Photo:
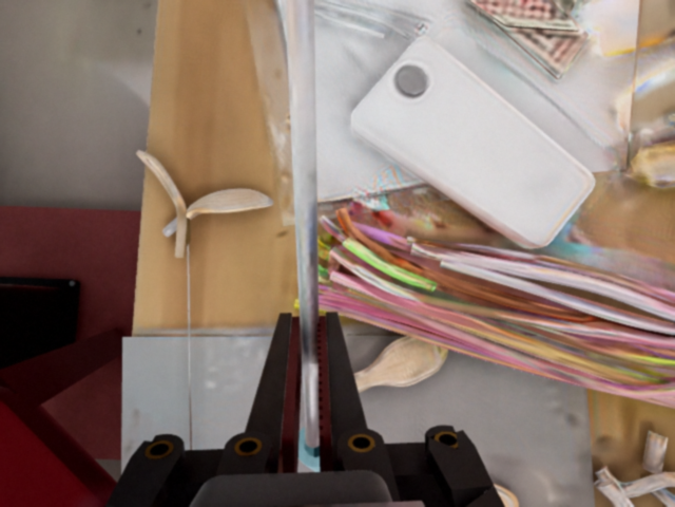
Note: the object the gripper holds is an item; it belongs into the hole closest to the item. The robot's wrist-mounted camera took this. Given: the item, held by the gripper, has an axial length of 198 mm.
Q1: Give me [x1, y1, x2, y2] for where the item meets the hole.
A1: [260, 380, 370, 490]
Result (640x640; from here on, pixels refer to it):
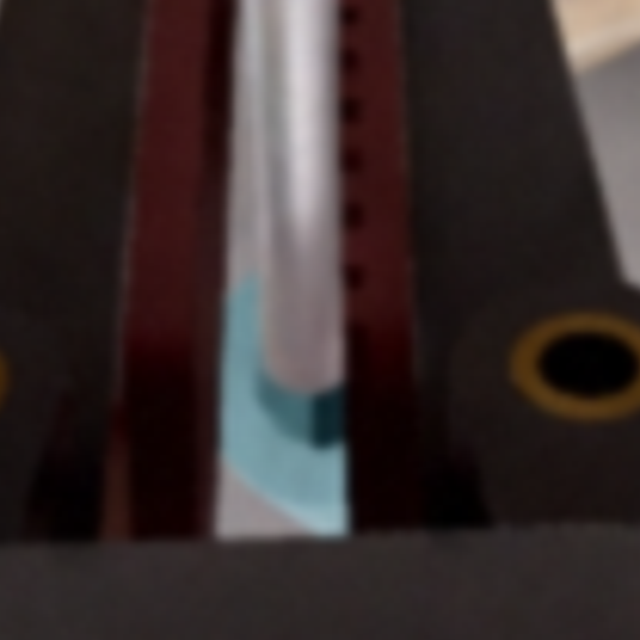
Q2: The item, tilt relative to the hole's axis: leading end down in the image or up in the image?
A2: down
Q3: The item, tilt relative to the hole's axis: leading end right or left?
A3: left
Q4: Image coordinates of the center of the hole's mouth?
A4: (325, 373)
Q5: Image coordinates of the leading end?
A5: (307, 355)
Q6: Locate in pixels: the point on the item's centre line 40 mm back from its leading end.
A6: (297, 33)
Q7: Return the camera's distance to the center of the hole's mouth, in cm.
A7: 26.3 cm
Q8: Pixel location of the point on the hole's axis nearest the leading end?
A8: (304, 353)
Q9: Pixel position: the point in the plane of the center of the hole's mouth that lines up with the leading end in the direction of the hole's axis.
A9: (327, 375)
